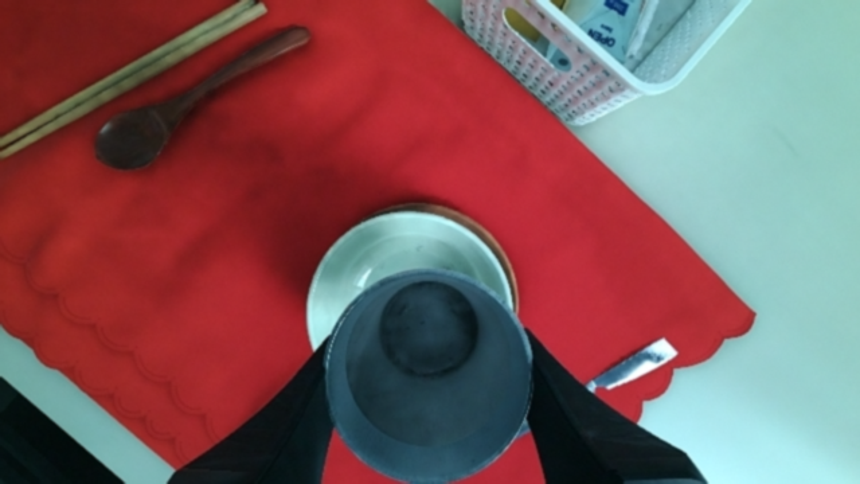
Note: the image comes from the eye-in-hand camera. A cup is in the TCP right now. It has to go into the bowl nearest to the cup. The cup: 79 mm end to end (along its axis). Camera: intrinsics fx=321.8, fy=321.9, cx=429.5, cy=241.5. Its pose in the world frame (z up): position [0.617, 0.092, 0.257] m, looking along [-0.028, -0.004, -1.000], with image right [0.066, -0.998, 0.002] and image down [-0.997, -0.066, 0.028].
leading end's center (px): (428, 328)
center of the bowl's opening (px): (409, 315)
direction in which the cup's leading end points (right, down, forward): [0.00, 0.05, 1.00]

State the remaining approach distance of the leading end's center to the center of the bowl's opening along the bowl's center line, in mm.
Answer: Unclear from nearly end-on: roughly 0 to 13 mm. A side view would settle it.
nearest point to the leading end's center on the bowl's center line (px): (409, 317)
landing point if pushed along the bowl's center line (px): (428, 326)
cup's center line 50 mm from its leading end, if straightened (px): (428, 360)

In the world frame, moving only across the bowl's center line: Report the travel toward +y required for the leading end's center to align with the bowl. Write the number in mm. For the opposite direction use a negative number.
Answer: 12.1

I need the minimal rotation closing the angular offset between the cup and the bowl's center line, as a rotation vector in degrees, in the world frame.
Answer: [0, -4, 0]

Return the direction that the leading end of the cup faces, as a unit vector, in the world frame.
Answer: [-0.08, 0.00, -1.00]

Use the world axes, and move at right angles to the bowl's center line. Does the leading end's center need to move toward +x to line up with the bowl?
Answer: yes

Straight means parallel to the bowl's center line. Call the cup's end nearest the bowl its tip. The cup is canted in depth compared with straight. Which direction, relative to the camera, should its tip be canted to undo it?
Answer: Toward the camera

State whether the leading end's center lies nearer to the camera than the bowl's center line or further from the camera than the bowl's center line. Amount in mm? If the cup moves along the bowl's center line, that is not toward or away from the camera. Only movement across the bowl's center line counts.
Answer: further, 5.3 mm
